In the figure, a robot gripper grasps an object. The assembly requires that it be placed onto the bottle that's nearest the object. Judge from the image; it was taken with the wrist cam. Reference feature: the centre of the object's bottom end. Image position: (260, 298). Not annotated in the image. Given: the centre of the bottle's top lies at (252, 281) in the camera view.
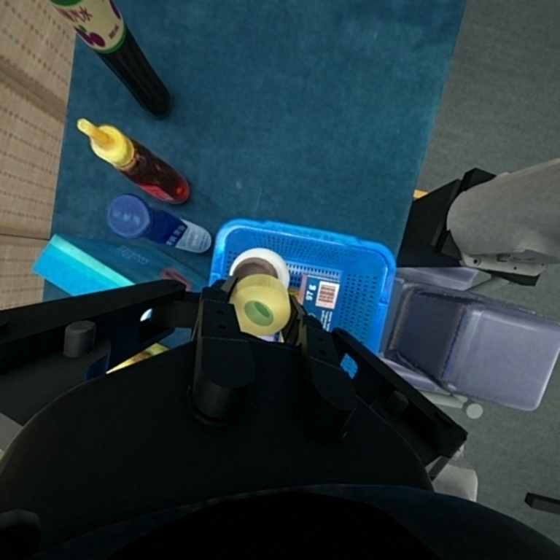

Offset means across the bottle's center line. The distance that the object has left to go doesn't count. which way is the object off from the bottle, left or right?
right
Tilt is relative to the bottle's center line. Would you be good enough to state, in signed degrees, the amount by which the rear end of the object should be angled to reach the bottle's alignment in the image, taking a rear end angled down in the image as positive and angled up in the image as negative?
-23°
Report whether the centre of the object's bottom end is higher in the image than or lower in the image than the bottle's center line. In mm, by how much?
lower, 10.7 mm
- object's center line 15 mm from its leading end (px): (259, 311)
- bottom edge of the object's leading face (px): (261, 320)
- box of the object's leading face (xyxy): [232, 273, 288, 320]
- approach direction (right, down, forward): [0.00, -0.07, 1.00]
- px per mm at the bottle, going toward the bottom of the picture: 1.2
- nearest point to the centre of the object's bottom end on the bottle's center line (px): (248, 283)
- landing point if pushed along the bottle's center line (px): (262, 295)
